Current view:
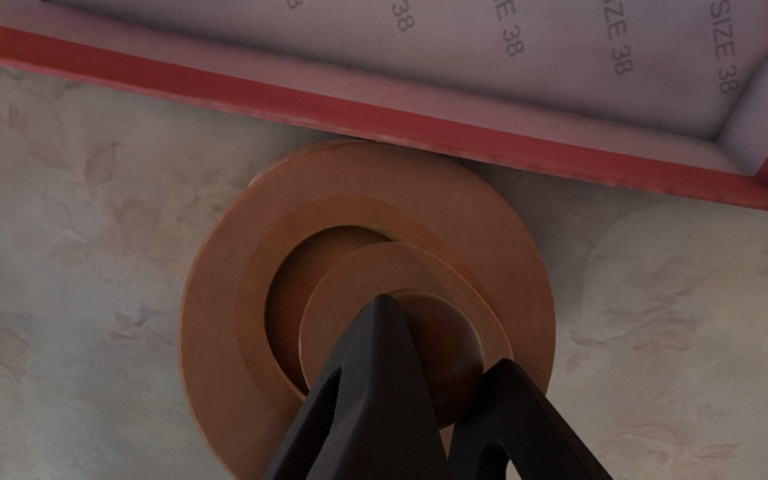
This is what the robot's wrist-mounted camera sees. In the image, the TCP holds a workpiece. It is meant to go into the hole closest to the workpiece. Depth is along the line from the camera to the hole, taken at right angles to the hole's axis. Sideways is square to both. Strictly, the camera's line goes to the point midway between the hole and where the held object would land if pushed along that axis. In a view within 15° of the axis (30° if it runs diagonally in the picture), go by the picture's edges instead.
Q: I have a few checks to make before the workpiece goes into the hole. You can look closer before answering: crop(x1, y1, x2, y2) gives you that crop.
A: crop(230, 10, 700, 480)
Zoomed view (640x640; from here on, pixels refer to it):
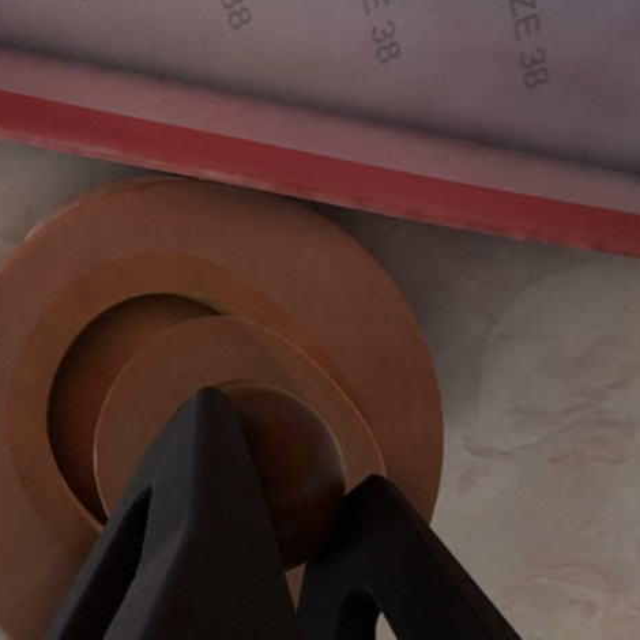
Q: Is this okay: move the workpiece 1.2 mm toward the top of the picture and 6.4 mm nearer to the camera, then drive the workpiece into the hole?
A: Not yet. Tilt the workpiece's rear end 7° nearer to the camera, pivoting on its leading end. Then make that move, and push it straight in.
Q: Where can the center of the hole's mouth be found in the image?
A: [206, 438]
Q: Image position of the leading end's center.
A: [251, 468]
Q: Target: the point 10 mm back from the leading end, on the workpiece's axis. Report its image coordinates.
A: [278, 484]
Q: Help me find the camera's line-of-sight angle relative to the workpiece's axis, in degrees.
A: 25
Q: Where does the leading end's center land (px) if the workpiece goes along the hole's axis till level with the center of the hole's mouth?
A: [238, 462]
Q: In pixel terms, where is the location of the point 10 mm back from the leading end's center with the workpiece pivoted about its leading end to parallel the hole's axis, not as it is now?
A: [271, 479]
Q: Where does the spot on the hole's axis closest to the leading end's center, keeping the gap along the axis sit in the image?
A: [217, 443]
